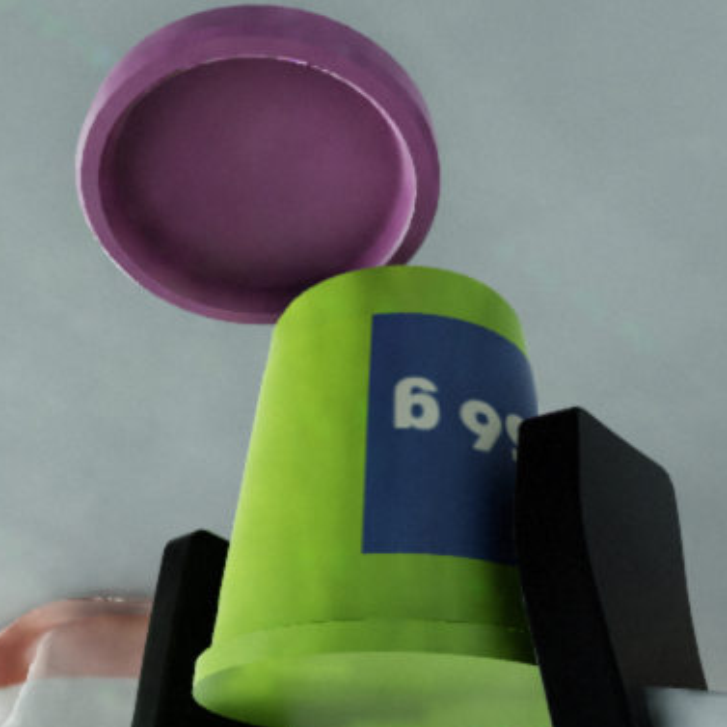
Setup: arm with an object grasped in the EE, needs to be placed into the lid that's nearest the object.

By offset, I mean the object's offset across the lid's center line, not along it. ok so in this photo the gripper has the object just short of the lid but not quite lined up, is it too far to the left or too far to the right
too far to the right
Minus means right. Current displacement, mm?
-20.2 mm
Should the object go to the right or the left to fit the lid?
It should go to the left.
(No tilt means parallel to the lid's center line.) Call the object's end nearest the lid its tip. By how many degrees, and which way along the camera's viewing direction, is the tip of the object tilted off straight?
10.0° toward the camera
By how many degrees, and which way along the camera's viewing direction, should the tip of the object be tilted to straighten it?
10.0° away from the camera
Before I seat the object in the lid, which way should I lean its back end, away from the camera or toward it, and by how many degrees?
Toward the camera, by 10.0 degrees.
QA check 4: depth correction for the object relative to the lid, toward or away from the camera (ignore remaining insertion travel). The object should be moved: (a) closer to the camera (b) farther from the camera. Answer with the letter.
a
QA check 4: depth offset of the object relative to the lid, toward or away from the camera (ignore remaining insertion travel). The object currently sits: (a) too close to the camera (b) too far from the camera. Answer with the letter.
b
